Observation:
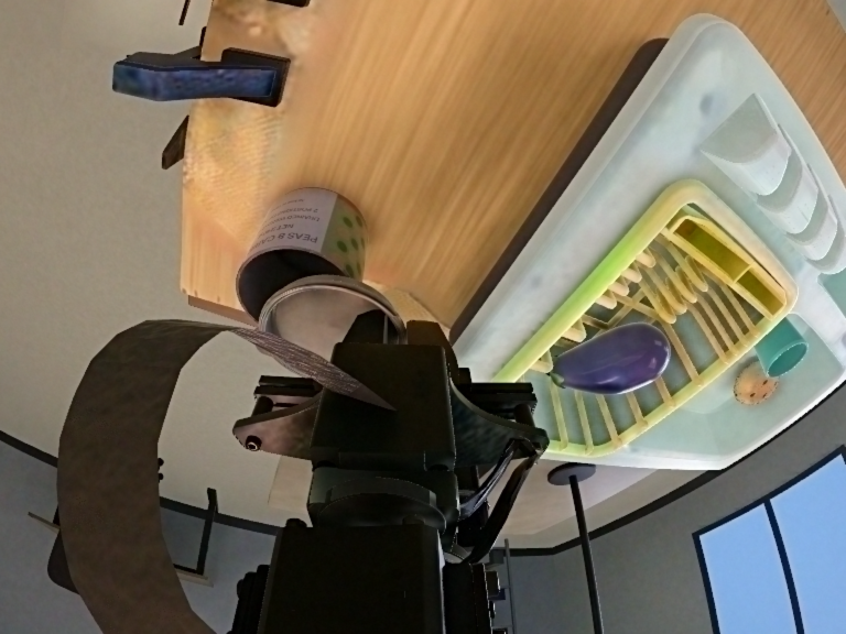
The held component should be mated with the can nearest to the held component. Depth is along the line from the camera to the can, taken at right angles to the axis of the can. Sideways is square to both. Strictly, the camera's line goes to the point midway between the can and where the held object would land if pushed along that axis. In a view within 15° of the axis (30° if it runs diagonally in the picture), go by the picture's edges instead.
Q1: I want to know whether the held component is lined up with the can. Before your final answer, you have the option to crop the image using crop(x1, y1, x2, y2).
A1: crop(190, 150, 510, 470)
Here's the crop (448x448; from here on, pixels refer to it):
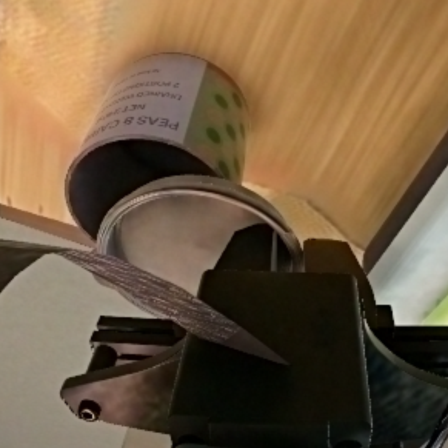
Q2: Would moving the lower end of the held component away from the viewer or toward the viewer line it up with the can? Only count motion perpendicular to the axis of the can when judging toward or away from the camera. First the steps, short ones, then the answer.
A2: Leading end at (202, 246), can at (149, 208)
Gap along the axis ≈ 19.7 mm
Pushed straight in, it lands at (209, 203)
Its miss has a component of 18.5 px toward the viewer
Scale that way ≈ 2.08 px/mm
Offset = 18.5 / 2.08 = 8.9 mm
Final answer: away
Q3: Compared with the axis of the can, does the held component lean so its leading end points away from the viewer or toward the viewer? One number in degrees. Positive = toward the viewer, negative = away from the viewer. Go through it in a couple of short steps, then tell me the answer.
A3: If it were straight, the held component would be seen about 48° from end-on
It's seen about 47° from end-on
Its back end leans 48 - 47 = 1° toward the viewer, so its leading end points away from the viewer
Final answer: -1
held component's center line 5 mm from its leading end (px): (200, 257)
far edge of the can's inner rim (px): (139, 262)
